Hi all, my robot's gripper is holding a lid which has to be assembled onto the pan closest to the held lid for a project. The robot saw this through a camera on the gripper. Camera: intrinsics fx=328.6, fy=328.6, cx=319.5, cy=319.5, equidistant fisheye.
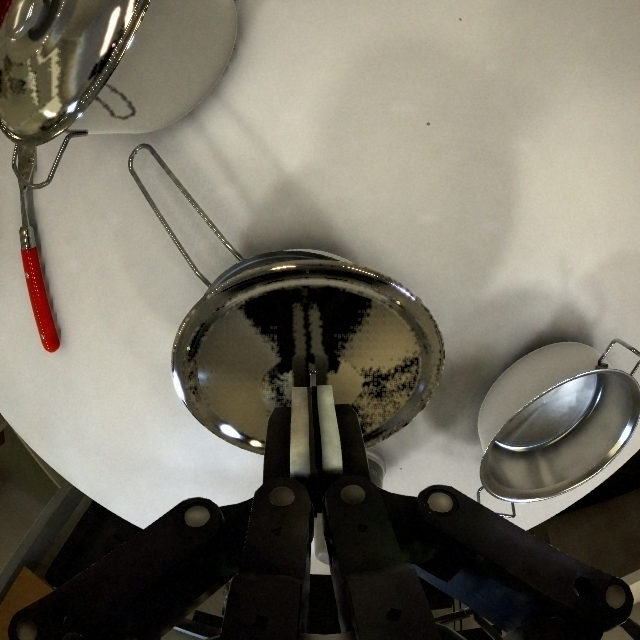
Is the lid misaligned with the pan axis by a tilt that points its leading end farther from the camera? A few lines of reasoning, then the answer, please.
Leading end at (318, 385)
10 mm back along its center line: (320, 406)
If it were straight, that would be at (313, 403)
The difference has a component of 1.8 px farther from the camera
At about 2.16 px/mm, that's 1.8 / 2.16 = 0.8 mm
Its tail end leans asin(0.8 / 10) = 5° that way, so its leading end points closer to the camera
Answer: No
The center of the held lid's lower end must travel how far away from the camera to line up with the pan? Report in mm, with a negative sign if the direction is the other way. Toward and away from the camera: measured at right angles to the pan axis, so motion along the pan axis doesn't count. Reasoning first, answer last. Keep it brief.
Leading end at (318, 385), pan at (297, 363)
Gap along the axis ≈ 21.8 mm
Pushed straight on, it lands at (326, 353)
Its miss has a component of 19.3 px closer to the camera
Scale that way ≈ 1.93 px/mm
Offset = 19.3 / 1.93 = 10.0 mm
Answer: 10.0
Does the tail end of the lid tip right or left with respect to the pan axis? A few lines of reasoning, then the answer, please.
Leading end at (318, 385)
10 mm back along its center line: (320, 406)
If it were straight, that would be at (313, 403)
The difference has a component of 7.4 px right
At about 2.95 px/mm, that's 7.4 / 2.95 = 2.5 mm
Its tail end leans asin(2.5 / 10) = 14° that way, so its leading end points left
Answer: Right
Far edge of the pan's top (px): (276, 436)
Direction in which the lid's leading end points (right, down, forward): [-0.07, -0.58, 0.81]
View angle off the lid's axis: 47°
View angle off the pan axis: 37°
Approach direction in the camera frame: [0.16, -0.45, 0.88]
